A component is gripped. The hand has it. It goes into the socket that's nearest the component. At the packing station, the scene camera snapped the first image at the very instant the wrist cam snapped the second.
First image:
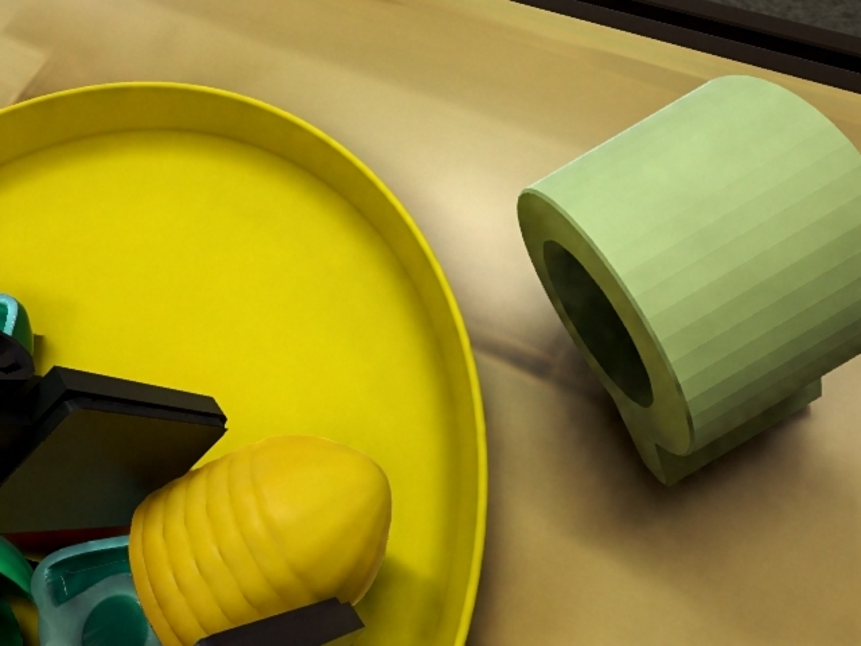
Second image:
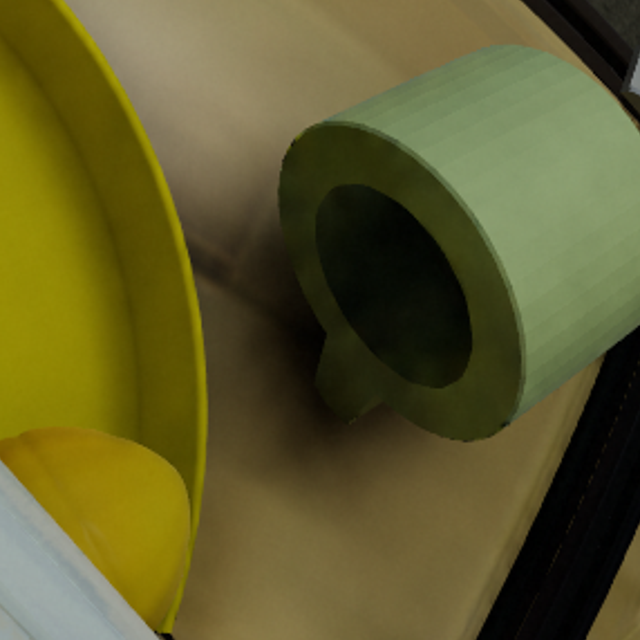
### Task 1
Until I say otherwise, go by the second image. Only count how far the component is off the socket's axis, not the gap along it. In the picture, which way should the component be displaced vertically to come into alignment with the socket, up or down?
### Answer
Up
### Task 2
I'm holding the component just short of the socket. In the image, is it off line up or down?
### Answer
down
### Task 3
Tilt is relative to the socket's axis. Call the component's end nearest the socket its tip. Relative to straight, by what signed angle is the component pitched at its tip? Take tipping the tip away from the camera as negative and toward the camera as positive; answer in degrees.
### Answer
+4°
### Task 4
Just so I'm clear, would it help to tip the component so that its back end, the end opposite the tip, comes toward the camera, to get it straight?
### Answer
Yes
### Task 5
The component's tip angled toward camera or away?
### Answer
toward
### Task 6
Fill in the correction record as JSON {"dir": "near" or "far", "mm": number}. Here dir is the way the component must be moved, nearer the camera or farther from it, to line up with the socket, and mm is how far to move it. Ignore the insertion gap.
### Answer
{"dir": "far", "mm": 3.6}
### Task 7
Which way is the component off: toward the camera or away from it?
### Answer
Toward the camera, 3.6 mm.
